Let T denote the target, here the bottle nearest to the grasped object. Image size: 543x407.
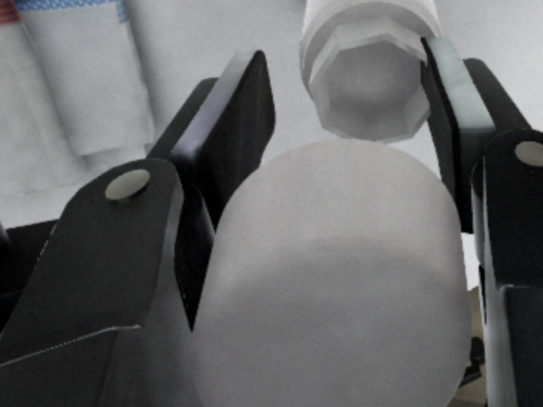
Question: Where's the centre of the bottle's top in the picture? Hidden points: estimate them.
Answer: (375, 94)

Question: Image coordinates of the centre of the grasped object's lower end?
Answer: (340, 251)

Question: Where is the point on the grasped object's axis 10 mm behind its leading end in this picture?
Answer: (337, 327)

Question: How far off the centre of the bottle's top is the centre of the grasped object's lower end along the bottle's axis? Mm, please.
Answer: 34.3 mm

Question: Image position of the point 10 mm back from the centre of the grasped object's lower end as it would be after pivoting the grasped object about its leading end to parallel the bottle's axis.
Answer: (336, 333)

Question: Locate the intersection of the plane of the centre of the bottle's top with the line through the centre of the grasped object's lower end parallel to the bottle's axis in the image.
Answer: (346, 107)

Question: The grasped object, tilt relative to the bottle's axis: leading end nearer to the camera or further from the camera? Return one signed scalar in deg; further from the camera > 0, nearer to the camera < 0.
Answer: 5

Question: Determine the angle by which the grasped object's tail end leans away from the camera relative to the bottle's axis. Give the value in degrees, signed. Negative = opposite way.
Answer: -5

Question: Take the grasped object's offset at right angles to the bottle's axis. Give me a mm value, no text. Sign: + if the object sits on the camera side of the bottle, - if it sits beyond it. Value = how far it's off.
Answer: -3.0

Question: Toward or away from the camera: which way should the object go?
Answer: Toward the camera
